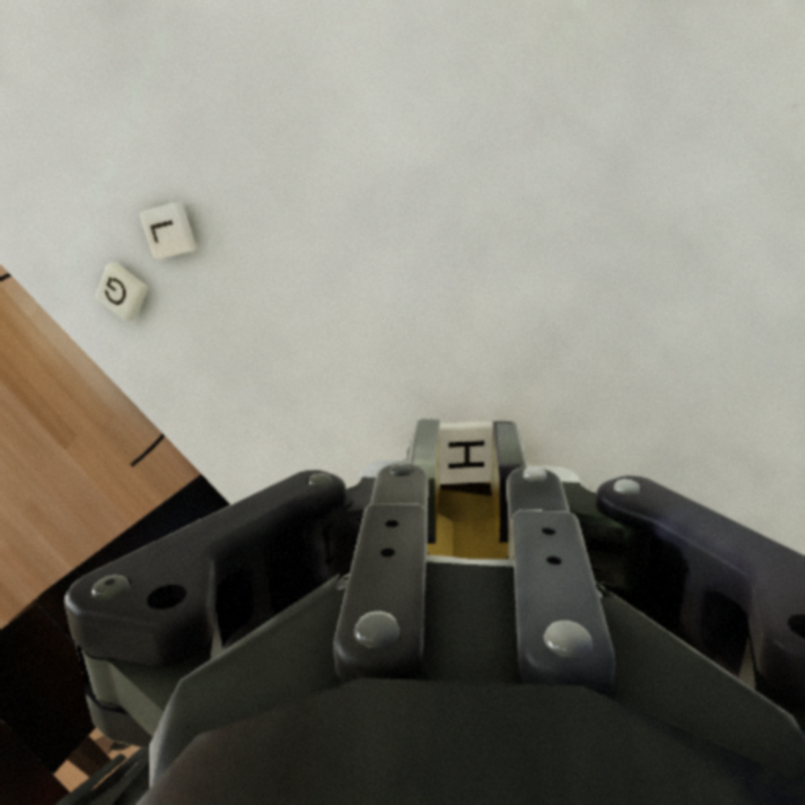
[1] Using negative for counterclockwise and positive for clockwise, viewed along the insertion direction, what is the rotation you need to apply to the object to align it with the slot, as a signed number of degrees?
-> +20°
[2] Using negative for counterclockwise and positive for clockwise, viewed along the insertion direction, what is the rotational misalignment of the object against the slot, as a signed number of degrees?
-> -20°
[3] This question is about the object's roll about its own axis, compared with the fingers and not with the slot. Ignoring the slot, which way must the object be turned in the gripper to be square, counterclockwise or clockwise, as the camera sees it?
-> It must be turned clockwise in the gripper.
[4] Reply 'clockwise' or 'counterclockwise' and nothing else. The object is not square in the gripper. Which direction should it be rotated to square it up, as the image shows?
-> clockwise
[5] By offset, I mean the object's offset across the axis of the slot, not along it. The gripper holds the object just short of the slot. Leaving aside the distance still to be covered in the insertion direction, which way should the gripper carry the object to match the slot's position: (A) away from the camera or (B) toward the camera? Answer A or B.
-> B
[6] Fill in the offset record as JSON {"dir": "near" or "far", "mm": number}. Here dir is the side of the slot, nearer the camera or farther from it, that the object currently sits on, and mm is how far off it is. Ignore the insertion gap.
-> {"dir": "far", "mm": 3.0}
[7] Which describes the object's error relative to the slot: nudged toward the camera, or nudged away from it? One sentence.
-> It's nudged away from the camera.
